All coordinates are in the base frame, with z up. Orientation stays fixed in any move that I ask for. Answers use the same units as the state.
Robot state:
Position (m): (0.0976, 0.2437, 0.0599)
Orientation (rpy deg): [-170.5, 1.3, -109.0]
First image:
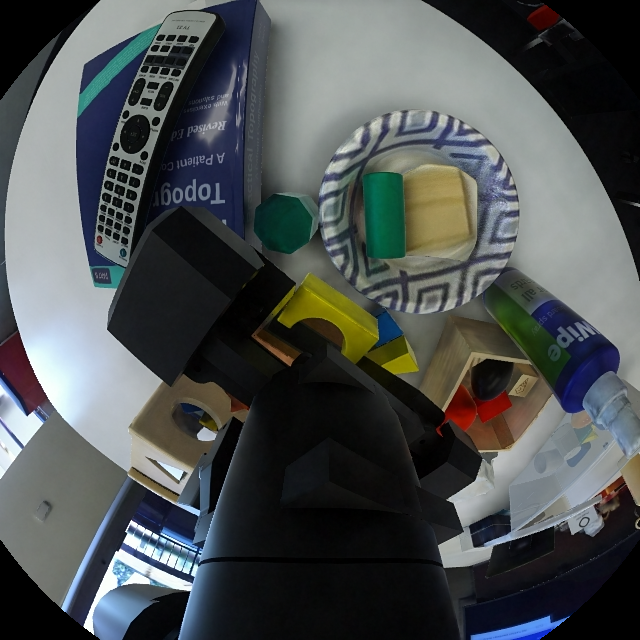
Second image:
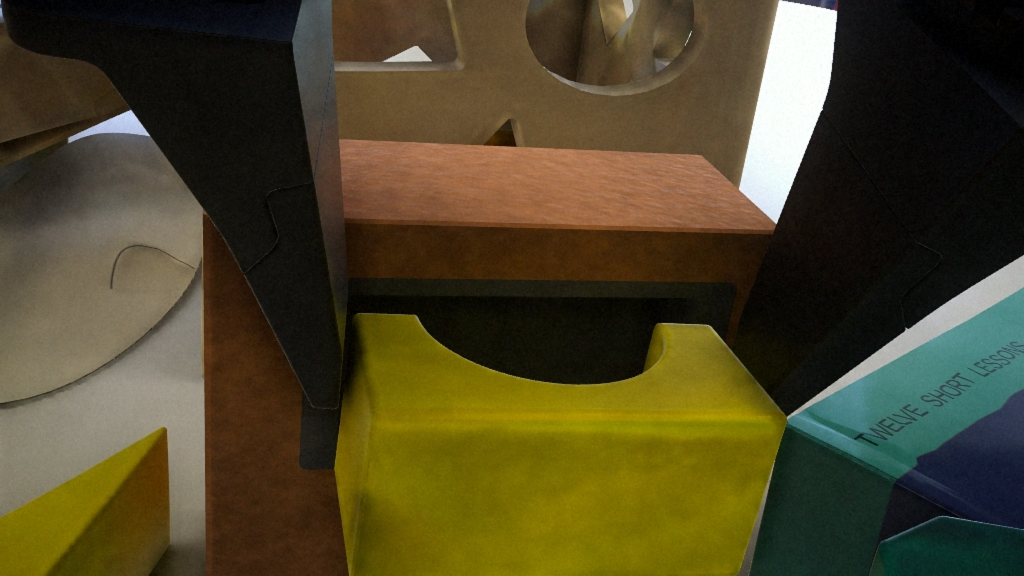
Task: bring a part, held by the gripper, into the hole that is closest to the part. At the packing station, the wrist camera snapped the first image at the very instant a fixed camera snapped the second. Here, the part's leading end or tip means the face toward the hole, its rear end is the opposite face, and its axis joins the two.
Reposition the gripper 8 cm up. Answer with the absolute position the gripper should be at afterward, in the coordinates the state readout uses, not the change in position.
(0.0976, 0.2437, 0.1399)
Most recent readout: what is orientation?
[-170.5, 1.3, -109.0]
